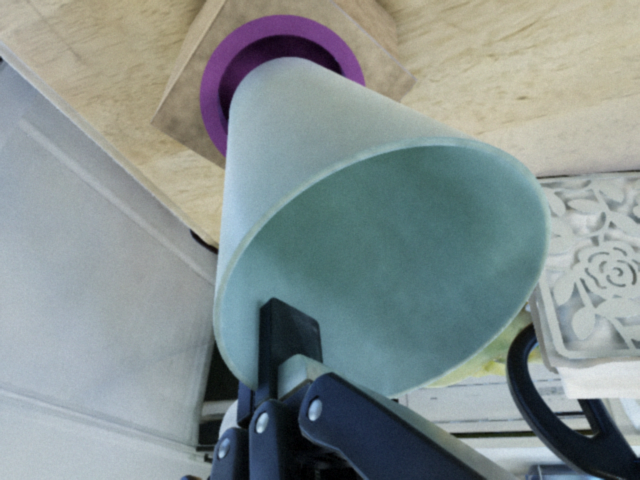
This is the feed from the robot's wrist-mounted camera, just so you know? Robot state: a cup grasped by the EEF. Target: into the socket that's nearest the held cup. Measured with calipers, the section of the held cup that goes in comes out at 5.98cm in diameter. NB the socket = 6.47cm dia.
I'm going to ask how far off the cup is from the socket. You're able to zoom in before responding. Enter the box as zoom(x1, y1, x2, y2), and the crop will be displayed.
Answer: zoom(120, 0, 510, 390)
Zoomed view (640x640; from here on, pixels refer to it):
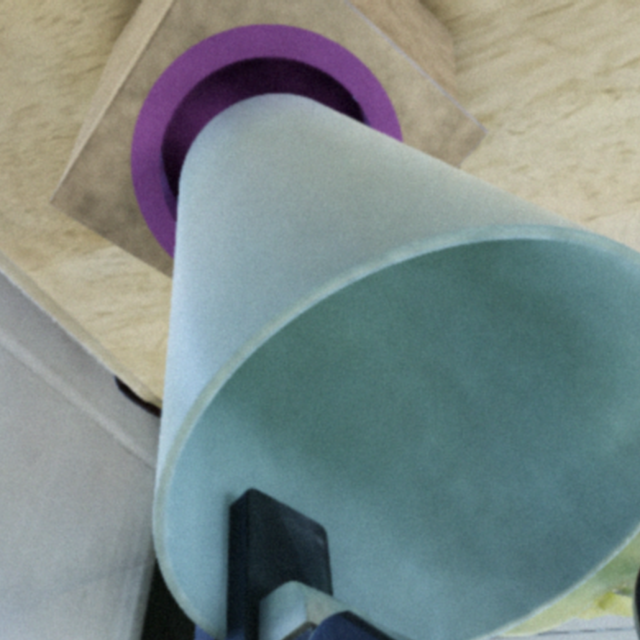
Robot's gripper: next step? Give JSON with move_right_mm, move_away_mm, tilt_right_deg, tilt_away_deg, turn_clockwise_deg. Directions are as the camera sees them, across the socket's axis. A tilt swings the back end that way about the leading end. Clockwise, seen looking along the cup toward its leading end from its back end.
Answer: {"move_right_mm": 0.0, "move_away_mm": -3.3, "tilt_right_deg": -7, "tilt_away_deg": -3, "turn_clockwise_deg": 0}
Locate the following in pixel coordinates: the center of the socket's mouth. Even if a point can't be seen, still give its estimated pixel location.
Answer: (271, 175)
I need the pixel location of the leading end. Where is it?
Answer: (275, 192)
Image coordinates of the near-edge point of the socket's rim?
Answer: (244, 59)
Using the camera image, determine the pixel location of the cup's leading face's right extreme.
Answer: (364, 166)
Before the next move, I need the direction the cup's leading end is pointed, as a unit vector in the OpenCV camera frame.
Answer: [-0.27, -0.58, 0.77]
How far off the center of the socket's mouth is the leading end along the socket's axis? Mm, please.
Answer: 5.2 mm
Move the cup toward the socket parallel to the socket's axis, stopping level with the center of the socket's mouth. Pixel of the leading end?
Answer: (273, 186)
